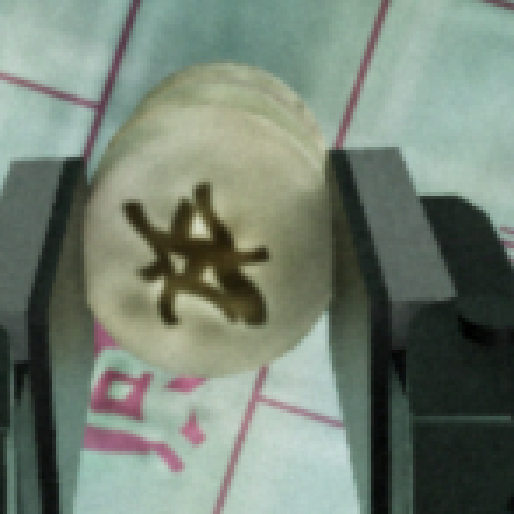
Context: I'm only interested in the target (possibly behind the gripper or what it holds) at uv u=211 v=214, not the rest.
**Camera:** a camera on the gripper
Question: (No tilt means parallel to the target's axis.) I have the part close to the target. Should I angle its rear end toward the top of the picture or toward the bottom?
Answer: Top
